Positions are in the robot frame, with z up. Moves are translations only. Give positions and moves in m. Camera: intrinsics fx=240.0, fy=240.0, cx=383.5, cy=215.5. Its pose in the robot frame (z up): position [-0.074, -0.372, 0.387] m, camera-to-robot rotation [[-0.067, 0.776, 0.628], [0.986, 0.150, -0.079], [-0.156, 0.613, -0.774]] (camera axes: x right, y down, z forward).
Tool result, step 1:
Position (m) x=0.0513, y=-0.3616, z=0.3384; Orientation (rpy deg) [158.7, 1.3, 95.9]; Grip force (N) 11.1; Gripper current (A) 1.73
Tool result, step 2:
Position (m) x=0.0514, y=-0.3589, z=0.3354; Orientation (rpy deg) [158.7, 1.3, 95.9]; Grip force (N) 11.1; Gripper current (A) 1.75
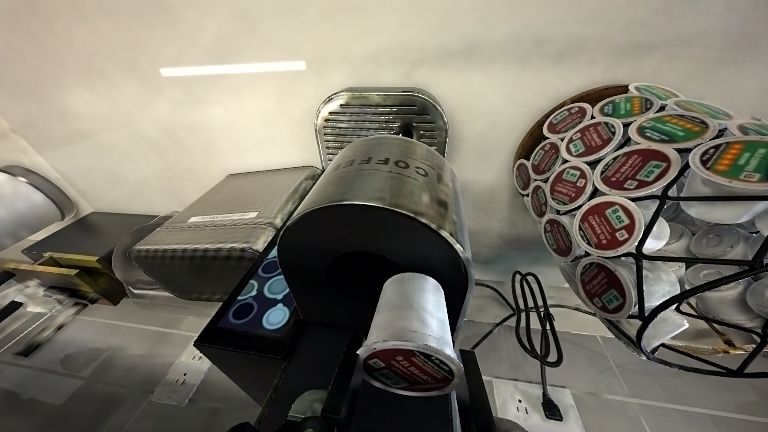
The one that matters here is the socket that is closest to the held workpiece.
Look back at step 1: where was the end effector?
x=0.0513, y=-0.3616, z=0.3384

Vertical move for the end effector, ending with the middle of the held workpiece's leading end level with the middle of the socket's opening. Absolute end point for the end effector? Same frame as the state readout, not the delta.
x=0.0514, y=-0.3589, z=0.3310

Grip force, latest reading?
11.1 N
